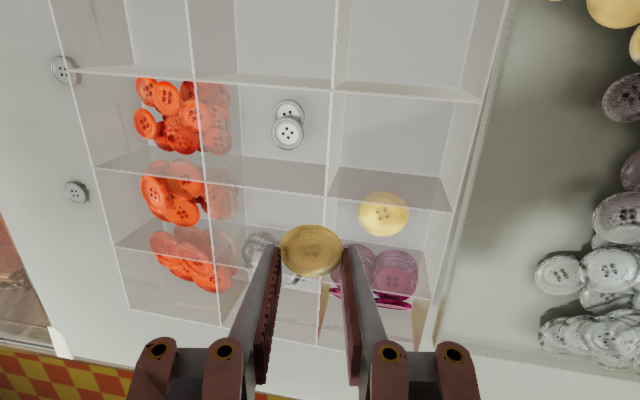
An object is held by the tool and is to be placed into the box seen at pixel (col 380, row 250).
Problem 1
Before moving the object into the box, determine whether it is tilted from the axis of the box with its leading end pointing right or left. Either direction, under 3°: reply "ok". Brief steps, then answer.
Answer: Leading end at (311, 249)
10 mm back along its center line: (309, 263)
If it were straight, that would be at (306, 261)
The difference has a component of 3.5 px right
At about 2.25 px/mm, that's 3.5 / 2.25 = 1.6 mm
Its tail end leans asin(1.6 / 10) = 9° that way, so its leading end points left
=> Left

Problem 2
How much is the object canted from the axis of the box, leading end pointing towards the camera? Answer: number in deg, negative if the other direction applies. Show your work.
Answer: Leading end at (311, 249)
10 mm back along its center line: (309, 263)
If it were straight, that would be at (306, 261)
The difference has a component of 1.0 px farther from the camera
At about 1.83 px/mm, that's 1.0 / 1.83 = 0.5 mm
Its tail end leans asin(0.5 / 10) = 3° that way, so its leading end points closer to the camera
=> 3

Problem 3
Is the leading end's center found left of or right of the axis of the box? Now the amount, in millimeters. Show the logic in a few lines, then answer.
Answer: Leading end at (311, 249), box at (380, 250)
Gap along the axis ≈ 7.6 mm
Pushed straight in, it lands at (314, 241)
Its miss has a component of 66.2 px left
Scale that way ≈ 2.09 px/mm
Offset = 66.2 / 2.09 = 31.7 mm
=> Left, 31.7 mm

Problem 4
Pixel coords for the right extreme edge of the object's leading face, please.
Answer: (342, 253)

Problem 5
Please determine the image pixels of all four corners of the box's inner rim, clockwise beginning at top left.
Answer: (326, 198), (452, 214), (431, 299), (321, 280)

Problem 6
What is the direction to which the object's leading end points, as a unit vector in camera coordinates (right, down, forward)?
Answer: [0.05, -0.49, 0.87]

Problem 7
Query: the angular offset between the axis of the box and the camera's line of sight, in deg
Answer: 33°
